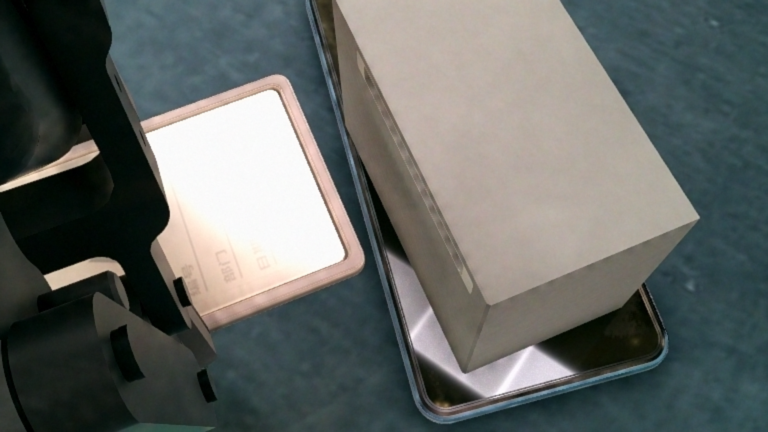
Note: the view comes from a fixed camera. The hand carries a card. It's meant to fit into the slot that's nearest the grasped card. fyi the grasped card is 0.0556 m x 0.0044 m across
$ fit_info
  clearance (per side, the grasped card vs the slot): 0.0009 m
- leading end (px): (325, 165)
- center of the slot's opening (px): (410, 165)
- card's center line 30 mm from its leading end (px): (203, 211)
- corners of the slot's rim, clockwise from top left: (363, 64), (463, 266), (461, 276), (364, 78)
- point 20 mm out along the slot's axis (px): (331, 195)
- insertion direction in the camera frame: [0.92, -0.36, 0.15]
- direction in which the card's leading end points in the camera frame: [0.92, -0.36, 0.13]
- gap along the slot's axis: 18.5 mm
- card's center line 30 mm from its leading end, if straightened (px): (203, 211)
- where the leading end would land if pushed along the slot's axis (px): (397, 138)
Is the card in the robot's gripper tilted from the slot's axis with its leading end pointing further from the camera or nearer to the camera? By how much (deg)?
nearer, 1°
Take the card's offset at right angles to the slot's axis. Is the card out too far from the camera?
Yes
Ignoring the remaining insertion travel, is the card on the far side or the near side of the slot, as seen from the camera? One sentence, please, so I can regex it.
It is on the far side.
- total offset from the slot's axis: 7.8 mm
